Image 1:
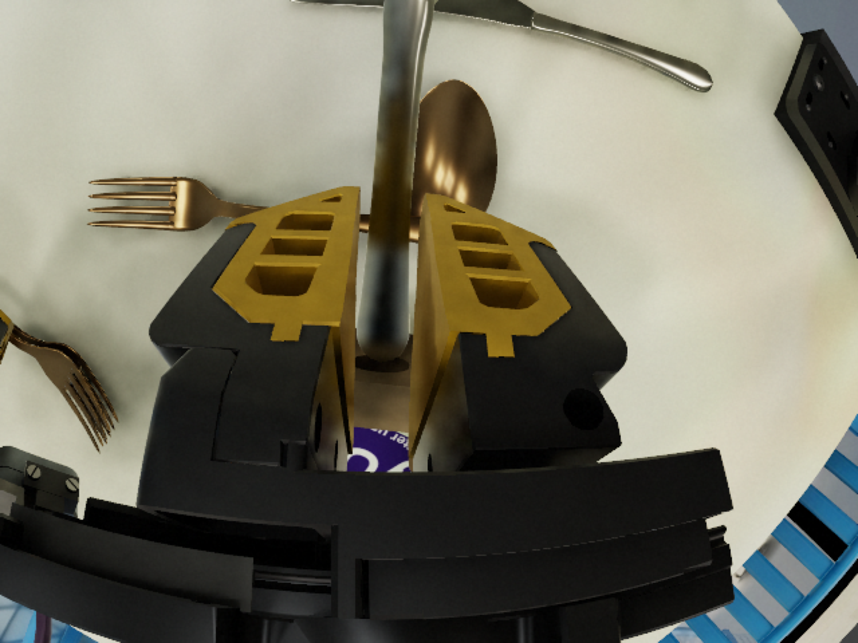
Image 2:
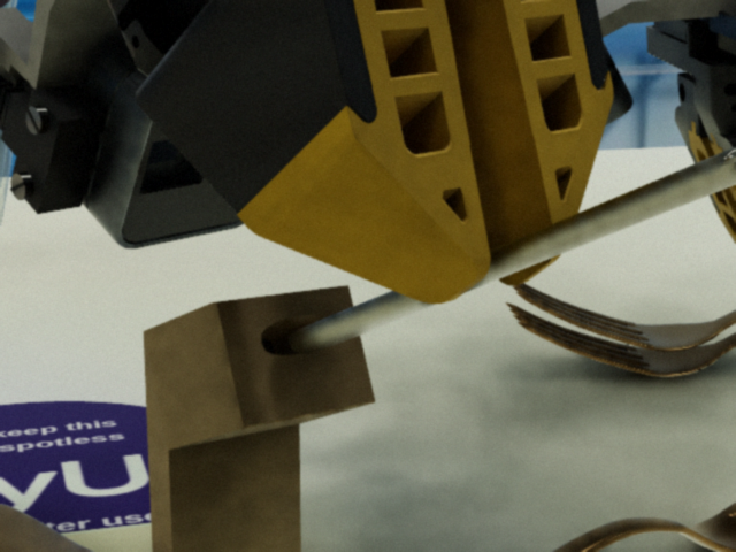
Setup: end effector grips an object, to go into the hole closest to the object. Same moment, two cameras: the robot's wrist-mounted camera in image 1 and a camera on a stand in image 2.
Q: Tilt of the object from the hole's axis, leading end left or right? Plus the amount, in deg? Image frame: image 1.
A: 0.0°
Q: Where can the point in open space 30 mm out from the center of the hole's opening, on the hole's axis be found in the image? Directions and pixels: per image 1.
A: [385, 295]
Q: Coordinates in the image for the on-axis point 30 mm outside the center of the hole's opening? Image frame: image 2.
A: [393, 301]
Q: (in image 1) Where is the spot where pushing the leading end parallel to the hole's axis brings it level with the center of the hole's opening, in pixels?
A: [381, 359]
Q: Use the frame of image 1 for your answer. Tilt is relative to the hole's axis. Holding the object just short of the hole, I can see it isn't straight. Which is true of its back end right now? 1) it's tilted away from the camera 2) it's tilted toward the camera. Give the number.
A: 2
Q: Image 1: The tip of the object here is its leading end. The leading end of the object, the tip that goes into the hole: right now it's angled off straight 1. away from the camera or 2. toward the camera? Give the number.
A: 1
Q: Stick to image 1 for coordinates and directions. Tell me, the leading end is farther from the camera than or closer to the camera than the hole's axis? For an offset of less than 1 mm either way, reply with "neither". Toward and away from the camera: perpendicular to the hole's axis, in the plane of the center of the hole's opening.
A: Farther
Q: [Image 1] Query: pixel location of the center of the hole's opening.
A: [380, 363]
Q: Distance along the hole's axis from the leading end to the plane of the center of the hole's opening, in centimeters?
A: 0.1 cm
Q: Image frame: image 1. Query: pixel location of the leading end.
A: [381, 357]
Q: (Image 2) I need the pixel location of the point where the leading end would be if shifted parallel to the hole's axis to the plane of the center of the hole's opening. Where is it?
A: [302, 343]
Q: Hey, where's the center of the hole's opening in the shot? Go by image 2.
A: [299, 334]
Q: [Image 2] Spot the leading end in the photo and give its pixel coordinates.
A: [304, 342]
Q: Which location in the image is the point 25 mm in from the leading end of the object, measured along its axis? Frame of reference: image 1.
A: [385, 304]
